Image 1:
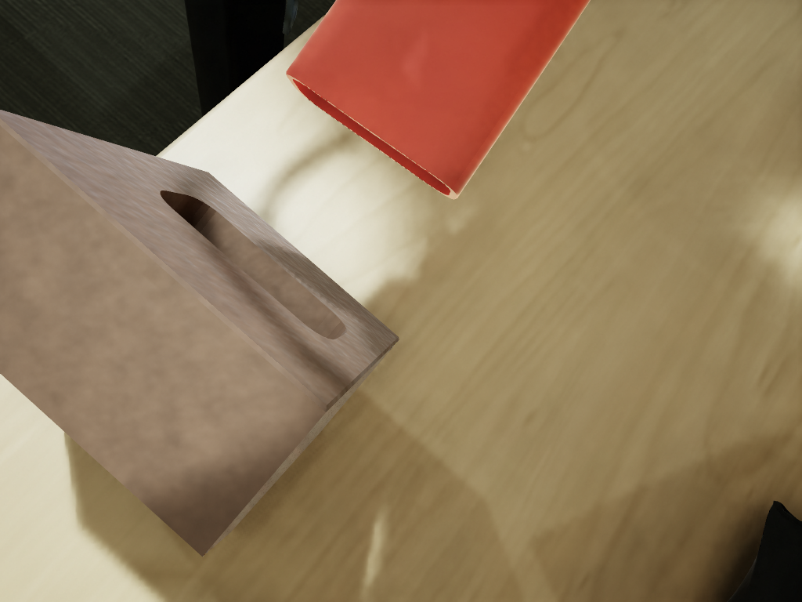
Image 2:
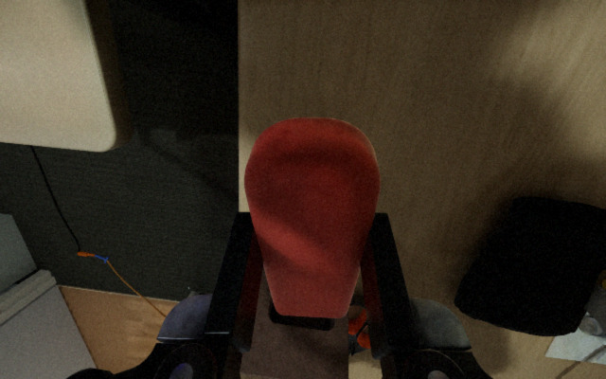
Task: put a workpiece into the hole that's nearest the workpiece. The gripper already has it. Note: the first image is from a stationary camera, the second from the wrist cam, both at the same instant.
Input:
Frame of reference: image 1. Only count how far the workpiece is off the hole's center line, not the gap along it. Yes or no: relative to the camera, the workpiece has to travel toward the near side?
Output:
No
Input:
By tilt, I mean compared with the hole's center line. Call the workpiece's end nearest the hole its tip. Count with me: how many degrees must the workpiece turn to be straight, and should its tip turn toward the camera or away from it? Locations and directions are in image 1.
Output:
6 degrees, away from the camera.
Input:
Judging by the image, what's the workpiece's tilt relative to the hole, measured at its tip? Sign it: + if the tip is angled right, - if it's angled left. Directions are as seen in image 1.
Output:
4°
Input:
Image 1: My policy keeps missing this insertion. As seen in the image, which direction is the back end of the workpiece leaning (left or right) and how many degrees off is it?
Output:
Left, 4 degrees
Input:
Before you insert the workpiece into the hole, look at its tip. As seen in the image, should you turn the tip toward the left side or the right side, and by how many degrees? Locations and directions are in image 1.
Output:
The left side, 4 degrees
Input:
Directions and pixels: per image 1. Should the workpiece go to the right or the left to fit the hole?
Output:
It should go to the left.
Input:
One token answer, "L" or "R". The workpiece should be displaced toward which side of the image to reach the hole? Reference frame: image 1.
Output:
L
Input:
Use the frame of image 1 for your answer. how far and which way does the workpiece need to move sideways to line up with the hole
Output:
2 mm left
